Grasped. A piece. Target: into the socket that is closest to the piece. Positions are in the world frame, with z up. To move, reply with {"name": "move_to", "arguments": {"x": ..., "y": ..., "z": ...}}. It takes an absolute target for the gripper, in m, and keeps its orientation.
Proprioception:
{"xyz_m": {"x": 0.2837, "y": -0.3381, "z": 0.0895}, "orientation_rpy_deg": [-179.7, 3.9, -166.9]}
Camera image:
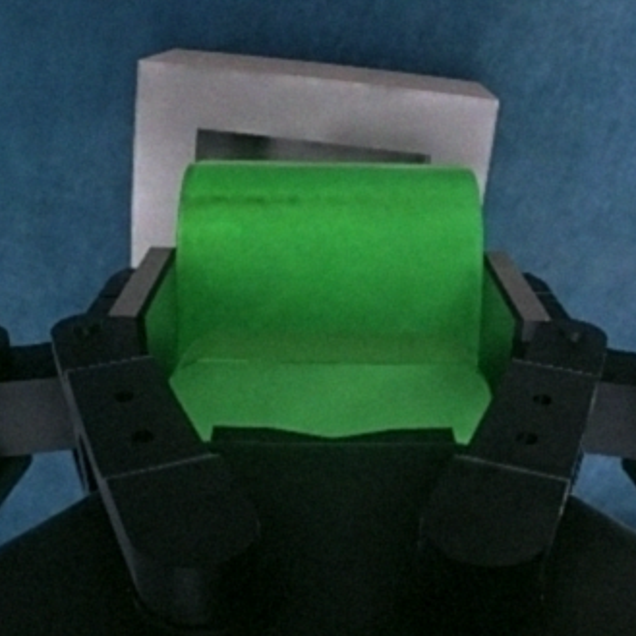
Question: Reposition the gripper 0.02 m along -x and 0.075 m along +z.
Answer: {"name": "move_to", "arguments": {"x": 0.2637, "y": -0.3381, "z": 0.1645}}
